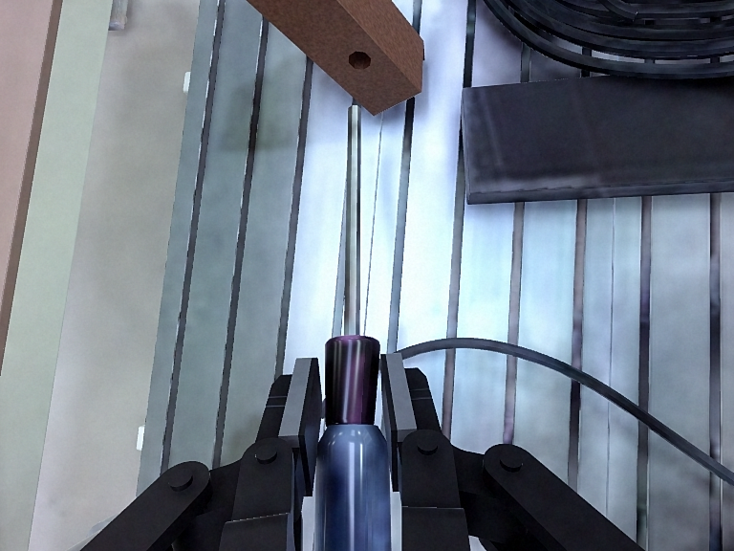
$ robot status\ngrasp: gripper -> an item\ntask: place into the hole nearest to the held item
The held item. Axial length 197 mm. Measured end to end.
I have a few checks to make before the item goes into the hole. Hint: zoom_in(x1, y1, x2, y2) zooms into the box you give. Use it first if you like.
zoom_in(290, 20, 460, 190)
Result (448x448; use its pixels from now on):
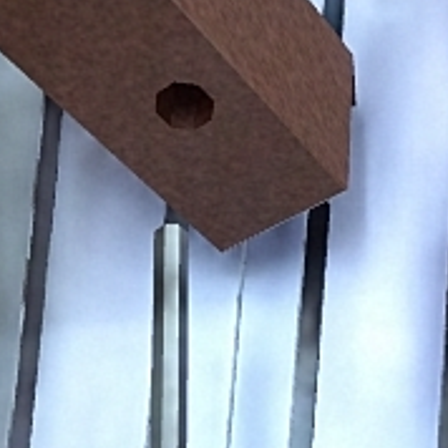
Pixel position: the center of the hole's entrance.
(184, 106)
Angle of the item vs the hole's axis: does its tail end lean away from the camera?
no
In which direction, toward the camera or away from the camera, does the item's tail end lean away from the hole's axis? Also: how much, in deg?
toward, 2 degrees
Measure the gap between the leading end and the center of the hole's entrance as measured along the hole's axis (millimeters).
28 mm
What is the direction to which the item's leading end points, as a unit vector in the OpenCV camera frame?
[0.00, -0.93, 0.37]
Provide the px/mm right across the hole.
5.8
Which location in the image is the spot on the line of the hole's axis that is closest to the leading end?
(171, 238)
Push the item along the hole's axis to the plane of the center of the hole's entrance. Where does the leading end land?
(184, 104)
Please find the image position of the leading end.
(171, 236)
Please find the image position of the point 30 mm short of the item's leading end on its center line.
(169, 390)
